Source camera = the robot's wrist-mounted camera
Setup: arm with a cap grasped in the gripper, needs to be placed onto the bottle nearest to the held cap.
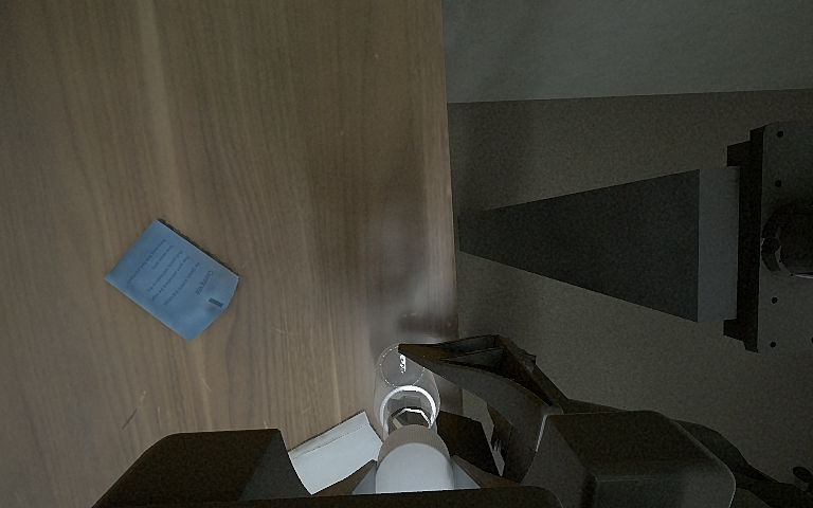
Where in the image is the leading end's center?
x=413, y=463
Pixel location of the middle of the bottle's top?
x=409, y=428
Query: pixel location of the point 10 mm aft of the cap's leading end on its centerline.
x=414, y=476
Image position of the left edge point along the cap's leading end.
x=377, y=468
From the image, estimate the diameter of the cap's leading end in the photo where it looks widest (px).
81
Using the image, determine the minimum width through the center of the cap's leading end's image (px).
73
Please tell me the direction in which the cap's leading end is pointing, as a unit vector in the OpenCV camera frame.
[0.00, 0.15, 0.99]
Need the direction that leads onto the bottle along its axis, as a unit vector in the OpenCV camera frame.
[-0.07, -0.09, 0.99]
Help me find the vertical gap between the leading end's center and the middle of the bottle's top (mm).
25.4
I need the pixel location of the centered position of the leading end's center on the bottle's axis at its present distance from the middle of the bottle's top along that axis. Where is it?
x=413, y=464
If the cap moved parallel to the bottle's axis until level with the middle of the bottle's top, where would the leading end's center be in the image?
x=409, y=428
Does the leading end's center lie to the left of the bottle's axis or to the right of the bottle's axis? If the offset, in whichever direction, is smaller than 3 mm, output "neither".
neither
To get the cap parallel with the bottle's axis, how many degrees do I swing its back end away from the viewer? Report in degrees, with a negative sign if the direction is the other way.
14
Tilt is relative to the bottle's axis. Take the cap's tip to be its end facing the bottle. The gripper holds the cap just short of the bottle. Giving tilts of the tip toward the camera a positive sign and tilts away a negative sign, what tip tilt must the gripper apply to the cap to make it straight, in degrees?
+14°
